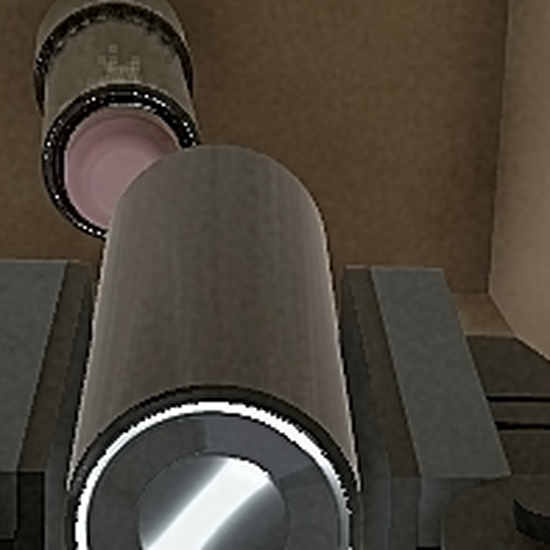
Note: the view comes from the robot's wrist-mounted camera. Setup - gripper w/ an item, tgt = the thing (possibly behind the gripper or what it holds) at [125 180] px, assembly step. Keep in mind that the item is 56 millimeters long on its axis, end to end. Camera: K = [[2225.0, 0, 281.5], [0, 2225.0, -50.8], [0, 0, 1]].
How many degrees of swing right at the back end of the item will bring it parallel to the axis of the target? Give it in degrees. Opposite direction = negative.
4
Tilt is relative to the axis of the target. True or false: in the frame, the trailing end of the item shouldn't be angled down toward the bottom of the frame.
True
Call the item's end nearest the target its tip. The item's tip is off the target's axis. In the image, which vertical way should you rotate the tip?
Down
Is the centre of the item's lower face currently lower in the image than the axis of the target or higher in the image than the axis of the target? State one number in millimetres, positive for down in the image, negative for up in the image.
0.4
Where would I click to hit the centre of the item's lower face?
[216, 250]
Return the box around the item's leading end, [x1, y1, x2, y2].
[106, 144, 325, 355]
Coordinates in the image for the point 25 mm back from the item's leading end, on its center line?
[215, 352]
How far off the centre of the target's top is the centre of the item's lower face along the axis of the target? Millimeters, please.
Hard to tell from nearly end-on: probably 10 to 33 mm. A side view would settle it.
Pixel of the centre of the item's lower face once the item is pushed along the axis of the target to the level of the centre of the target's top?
[200, 182]
